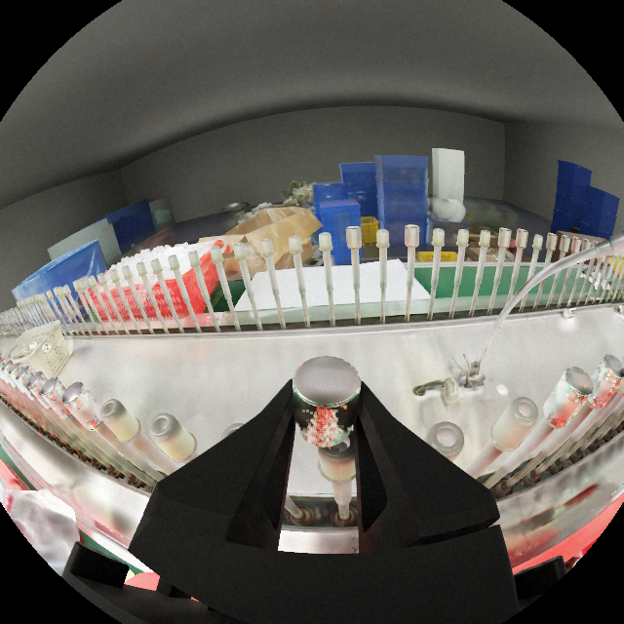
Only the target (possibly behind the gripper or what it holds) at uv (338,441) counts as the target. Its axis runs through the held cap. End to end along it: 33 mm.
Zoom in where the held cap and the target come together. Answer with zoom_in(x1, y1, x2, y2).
zoom_in(270, 350, 420, 500)
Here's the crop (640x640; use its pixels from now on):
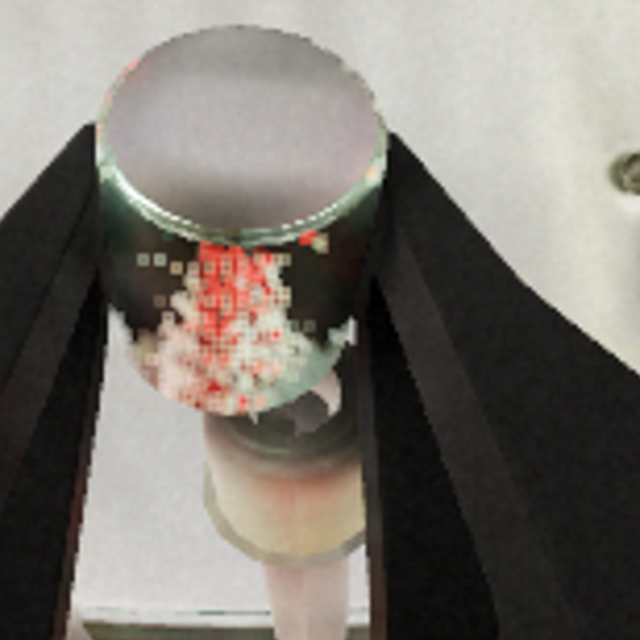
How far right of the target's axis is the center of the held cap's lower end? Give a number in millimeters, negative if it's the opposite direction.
-5.3
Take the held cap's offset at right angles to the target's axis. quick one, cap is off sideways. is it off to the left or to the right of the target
to the left
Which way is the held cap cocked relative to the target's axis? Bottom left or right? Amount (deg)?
Left, 6 degrees
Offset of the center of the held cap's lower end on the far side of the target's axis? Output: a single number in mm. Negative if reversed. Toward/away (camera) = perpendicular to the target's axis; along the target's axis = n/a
9.0
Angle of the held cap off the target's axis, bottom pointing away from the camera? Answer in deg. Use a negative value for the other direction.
1
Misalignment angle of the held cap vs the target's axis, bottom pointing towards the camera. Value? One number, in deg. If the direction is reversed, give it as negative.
-1
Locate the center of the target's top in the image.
[292, 391]
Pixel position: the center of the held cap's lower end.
[231, 309]
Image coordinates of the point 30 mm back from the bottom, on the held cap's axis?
[241, 136]
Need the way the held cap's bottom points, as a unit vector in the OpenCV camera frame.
[0.01, 0.83, 0.56]
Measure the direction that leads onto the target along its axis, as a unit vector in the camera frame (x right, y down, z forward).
[0.12, 0.82, 0.56]
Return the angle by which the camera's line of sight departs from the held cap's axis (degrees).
31 degrees
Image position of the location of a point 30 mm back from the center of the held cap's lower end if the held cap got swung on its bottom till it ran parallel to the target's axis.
[204, 137]
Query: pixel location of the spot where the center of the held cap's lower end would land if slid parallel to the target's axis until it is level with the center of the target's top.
[234, 327]
